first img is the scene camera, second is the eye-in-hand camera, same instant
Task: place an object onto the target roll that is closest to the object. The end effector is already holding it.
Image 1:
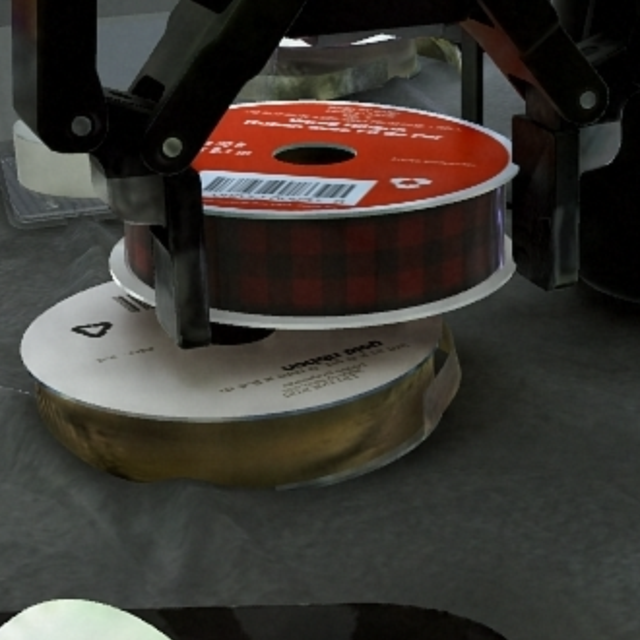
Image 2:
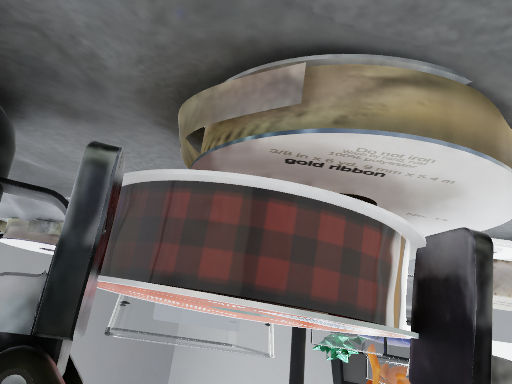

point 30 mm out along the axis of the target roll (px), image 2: [287, 294]

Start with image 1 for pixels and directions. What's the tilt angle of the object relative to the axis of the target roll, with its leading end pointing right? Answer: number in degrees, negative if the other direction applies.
-1

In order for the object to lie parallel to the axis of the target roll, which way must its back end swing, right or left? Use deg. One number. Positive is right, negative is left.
-1
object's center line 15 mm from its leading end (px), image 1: [314, 197]
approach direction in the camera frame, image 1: [0.01, 0.91, 0.42]

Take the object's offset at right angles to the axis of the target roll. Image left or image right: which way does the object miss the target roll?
Image right

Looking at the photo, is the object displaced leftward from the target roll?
No
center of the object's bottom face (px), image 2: [257, 229]

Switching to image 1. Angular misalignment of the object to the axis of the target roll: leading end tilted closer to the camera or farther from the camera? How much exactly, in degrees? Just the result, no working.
1° closer
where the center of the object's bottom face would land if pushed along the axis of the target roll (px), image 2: [262, 196]
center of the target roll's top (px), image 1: [288, 314]
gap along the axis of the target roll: 11.0 mm
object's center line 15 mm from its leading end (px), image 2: [249, 276]
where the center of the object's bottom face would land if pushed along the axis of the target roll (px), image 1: [317, 298]

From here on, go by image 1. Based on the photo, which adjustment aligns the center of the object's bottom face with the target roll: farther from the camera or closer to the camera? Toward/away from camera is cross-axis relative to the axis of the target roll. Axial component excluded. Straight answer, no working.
closer

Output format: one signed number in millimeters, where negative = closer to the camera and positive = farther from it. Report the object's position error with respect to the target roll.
9.9
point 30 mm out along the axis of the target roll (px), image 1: [282, 195]
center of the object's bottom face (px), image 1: [316, 256]
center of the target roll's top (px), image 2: [299, 197]

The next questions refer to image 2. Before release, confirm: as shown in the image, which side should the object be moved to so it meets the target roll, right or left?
Right

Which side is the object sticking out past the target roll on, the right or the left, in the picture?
left
